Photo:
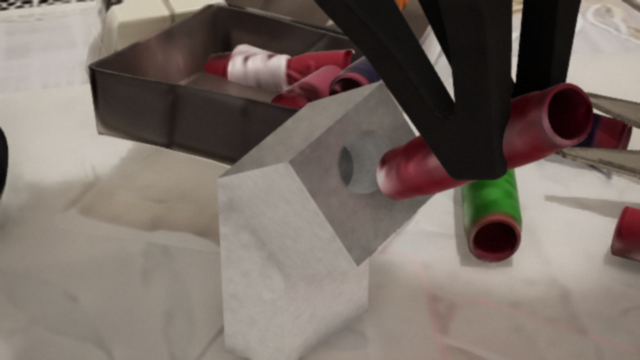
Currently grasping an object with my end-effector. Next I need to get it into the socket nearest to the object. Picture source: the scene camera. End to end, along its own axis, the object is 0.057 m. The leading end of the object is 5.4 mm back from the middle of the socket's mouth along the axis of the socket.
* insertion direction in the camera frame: [-0.54, 0.11, 0.84]
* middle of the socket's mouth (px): (366, 161)
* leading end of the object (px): (399, 174)

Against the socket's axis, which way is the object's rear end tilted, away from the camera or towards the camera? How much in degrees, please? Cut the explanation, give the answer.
away, 2°

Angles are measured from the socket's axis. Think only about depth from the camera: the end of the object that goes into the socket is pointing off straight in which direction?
Toward the camera
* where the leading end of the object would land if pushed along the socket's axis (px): (386, 176)

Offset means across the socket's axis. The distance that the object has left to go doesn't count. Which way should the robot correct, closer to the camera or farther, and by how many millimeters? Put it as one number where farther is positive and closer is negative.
-5 mm

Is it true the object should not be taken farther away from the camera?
Yes
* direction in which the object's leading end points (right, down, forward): [-0.55, 0.21, 0.81]
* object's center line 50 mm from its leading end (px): (544, 122)

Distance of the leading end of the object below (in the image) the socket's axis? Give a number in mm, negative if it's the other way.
5

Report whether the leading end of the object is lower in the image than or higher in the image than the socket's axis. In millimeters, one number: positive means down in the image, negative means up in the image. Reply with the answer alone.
5

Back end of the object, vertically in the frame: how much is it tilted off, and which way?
5°, up

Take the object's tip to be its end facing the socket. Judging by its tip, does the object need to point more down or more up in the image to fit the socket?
up
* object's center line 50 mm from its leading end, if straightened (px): (544, 145)
